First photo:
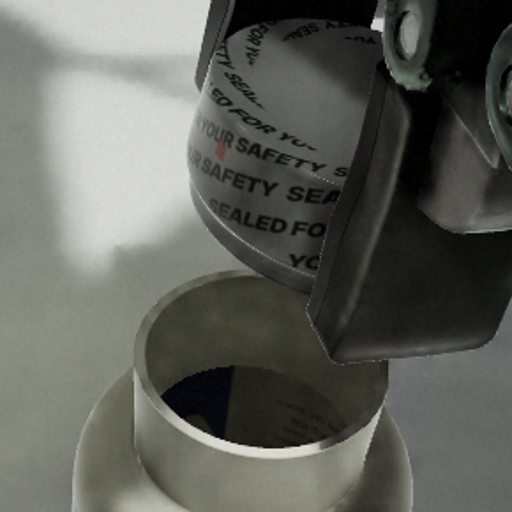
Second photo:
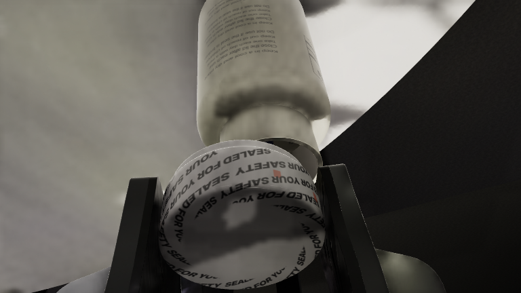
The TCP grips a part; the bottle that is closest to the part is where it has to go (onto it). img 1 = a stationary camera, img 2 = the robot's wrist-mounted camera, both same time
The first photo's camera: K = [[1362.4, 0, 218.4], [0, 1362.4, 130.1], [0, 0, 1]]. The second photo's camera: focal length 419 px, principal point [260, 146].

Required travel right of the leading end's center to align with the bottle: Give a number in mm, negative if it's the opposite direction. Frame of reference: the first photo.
-5.1

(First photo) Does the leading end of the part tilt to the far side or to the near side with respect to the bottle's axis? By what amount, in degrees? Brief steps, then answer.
Leading end at [327, 210]
10 mm back along its center line: [349, 148]
If it were straight, that would be at [338, 149]
The difference has a component of 2.9 px to the far side
At about 4.7 px/mm, that's 2.9 / 4.7 = 0.6 mm
Its rear end leans asin(0.6 / 10) = 3° that way, so its leading end points to the near side
Answer: Near side, 3°

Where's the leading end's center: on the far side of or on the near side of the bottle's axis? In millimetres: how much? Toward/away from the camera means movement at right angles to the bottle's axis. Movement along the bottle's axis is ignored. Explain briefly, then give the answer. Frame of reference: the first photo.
The first photo: leading end at [327, 210], bottle at [262, 354]
The second photo: leading end at [240, 192], bottle at [271, 173]
Let g be the gap along the axis, d the offset away from the first photo's camera, and s the offset to the right in the first photo
s ≈ 5.1 mm
In the first photo it looks 19.6 mm out along the axis: 0.71 g + 0.71 d - 0.01 s = 19.6
In the second photo it looks 4.0 mm out along the axis: 0.79 g - 0.33 d - 0.51 s = 4.0
Solving: g = 14.0 mm, d = 13.6 mm
Answer: Far side, 13.6 mm

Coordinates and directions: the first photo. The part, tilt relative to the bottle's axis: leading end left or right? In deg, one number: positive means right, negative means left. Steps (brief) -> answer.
Leading end at [327, 210]
10 mm back along its center line: [349, 148]
If it were straight, that would be at [338, 149]
The difference has a component of 10.8 px right
At about 8.01 px/mm, that's 10.8 / 8.01 = 1.3 mm
Its rear end leans asin(1.3 / 10) = 7° that way, so its leading end points left
Answer: -7
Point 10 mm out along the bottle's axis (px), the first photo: [271, 297]
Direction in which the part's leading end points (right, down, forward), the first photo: [-0.23, 0.81, 0.54]
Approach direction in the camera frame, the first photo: [-0.09, 0.80, 0.59]
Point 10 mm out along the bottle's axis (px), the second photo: [274, 200]
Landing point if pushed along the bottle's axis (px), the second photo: [237, 152]
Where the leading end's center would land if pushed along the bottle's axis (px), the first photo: [313, 290]
